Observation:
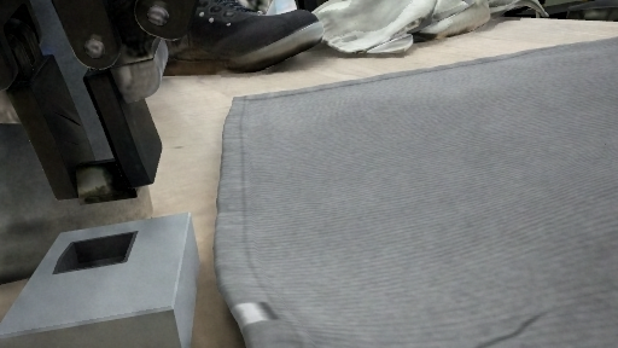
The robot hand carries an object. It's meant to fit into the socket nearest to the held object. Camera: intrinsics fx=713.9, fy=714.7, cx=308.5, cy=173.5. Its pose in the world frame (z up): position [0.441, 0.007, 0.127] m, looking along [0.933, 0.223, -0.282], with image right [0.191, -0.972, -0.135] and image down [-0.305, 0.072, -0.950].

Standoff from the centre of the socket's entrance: 12.7 mm
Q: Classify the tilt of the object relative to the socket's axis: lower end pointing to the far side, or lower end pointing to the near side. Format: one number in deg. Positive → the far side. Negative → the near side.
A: 0
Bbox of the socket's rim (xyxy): [53, 232, 134, 272]
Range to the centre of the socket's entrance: 21.5 cm
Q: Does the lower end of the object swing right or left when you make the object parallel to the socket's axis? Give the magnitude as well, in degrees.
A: 1° right
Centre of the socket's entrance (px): [96, 251]
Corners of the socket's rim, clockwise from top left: [71, 242], [134, 232], [123, 261], [53, 272]
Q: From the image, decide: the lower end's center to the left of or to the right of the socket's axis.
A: Right
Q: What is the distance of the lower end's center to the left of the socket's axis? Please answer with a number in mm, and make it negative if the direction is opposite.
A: -8.8
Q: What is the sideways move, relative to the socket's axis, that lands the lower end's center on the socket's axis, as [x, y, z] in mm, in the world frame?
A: [-15.8, 0.9, 0.0]
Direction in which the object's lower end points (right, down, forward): [0.12, 0.95, 0.28]
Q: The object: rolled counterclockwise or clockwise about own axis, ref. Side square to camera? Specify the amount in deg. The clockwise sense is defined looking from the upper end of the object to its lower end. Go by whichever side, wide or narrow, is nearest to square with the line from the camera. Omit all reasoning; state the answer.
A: 14° clockwise
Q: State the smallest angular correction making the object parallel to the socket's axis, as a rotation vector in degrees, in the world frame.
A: [-1, -1, 0]
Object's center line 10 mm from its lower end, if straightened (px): [106, 159]
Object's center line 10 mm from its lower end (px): [107, 159]
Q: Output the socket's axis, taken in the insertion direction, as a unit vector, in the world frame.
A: [0.00, 0.00, -1.00]
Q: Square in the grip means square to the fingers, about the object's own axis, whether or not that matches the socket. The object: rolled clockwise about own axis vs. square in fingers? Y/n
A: No
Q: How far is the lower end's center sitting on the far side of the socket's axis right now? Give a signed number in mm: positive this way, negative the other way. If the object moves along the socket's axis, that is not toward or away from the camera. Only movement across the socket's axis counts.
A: 13.1
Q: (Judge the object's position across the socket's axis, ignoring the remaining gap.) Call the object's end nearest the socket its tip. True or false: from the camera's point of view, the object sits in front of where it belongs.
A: False
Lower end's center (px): [114, 191]
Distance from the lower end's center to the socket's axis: 15.8 mm
